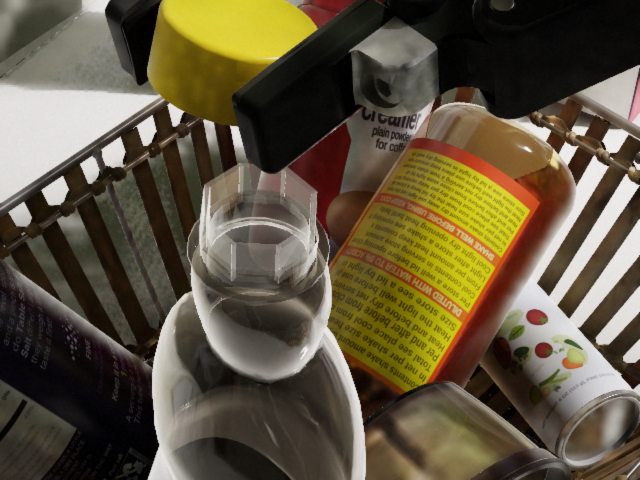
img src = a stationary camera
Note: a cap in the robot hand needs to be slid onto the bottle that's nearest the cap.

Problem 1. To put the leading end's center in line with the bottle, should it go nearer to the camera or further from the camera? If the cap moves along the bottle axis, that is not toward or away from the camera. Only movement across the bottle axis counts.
Further

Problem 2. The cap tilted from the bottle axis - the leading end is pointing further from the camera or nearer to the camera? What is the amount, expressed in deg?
Nearer, 14°

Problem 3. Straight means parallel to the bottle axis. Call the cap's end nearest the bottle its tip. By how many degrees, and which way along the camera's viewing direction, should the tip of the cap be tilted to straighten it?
14° away from the camera

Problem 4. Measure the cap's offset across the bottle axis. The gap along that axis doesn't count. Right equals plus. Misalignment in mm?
-7.3 mm

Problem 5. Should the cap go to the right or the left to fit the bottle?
It should go to the right.

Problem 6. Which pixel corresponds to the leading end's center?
(226, 85)

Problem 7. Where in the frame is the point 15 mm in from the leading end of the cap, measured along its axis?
(240, 22)

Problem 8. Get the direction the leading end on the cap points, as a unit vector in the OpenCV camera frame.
[-0.23, 0.81, 0.54]

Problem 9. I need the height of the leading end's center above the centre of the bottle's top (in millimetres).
41.2 mm

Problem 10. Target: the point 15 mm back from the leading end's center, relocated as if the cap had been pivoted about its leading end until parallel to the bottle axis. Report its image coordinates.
(226, 30)

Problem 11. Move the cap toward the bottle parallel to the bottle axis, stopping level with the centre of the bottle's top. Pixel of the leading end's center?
(228, 217)

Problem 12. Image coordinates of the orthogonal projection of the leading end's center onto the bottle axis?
(261, 72)
